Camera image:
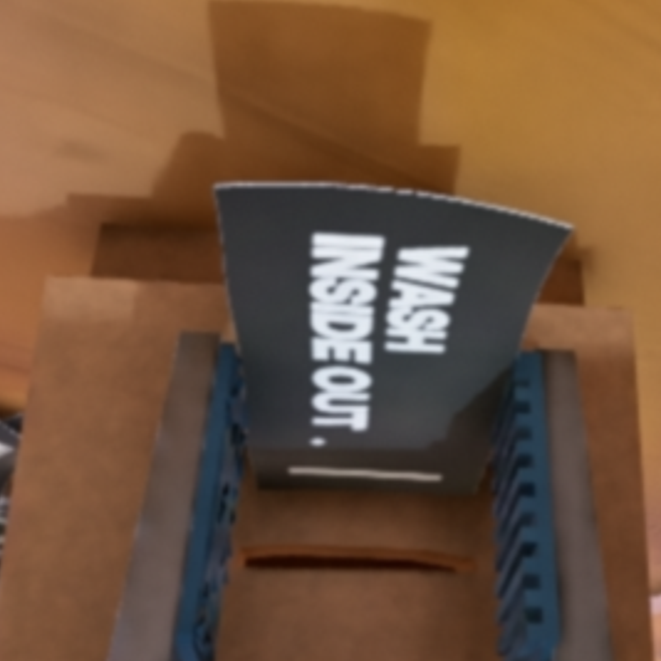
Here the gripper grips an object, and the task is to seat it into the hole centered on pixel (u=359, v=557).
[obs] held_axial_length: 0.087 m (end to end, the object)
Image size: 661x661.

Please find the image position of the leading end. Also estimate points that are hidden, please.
(366, 491)
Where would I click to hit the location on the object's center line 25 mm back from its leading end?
(371, 434)
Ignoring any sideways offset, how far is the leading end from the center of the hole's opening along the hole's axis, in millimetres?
Unclear from nearly end-on: about 0 to 12 mm. A look from the side would help.
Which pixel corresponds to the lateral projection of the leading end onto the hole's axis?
(359, 556)
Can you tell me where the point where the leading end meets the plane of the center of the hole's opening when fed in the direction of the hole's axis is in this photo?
(365, 493)
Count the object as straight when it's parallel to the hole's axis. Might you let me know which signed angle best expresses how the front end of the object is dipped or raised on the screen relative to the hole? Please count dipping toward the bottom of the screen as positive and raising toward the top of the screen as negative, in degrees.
+13.6°
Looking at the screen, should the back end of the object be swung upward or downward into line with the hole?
downward
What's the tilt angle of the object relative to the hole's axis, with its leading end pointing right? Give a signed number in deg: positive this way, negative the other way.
+2.4
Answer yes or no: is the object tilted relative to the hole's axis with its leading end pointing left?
no
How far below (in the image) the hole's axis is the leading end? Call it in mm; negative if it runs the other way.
-11.6
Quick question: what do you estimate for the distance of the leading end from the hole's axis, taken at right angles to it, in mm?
11.6
